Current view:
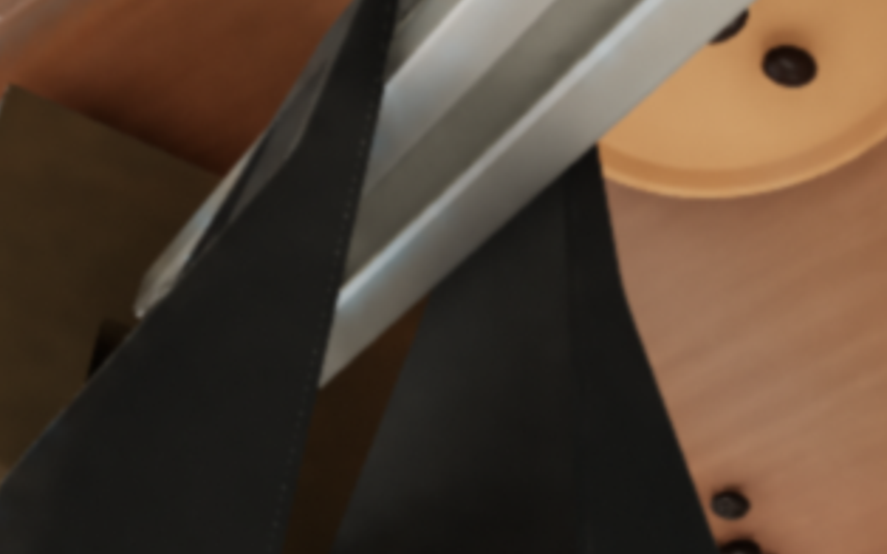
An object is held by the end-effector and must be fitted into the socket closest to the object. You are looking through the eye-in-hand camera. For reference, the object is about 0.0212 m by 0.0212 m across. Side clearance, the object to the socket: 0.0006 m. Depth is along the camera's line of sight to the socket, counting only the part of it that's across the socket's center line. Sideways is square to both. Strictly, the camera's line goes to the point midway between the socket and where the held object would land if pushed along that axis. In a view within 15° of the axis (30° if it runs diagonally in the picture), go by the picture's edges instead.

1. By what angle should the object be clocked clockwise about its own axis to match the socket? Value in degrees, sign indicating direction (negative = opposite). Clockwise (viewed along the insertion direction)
-2
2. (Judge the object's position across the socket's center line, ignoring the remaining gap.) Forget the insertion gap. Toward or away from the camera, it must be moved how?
Toward the camera
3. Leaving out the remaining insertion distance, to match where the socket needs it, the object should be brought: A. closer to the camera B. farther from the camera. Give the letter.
A
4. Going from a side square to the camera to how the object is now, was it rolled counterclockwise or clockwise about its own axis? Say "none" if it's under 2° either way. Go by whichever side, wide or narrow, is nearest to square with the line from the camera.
counterclockwise
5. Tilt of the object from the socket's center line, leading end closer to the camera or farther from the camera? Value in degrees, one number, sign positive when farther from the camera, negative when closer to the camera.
6
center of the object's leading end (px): (194, 362)
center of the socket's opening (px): (159, 406)
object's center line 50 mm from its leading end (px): (371, 177)
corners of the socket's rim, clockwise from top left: (102, 315), (239, 373), (219, 504), (69, 443)
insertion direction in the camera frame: [-0.44, 0.67, 0.60]
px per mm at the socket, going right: 7.2
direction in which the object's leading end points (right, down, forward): [-0.43, 0.58, 0.69]
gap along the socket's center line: 8.3 mm
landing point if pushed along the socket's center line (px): (169, 393)
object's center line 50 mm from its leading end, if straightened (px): (372, 137)
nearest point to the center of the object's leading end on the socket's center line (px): (183, 375)
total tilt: 7°
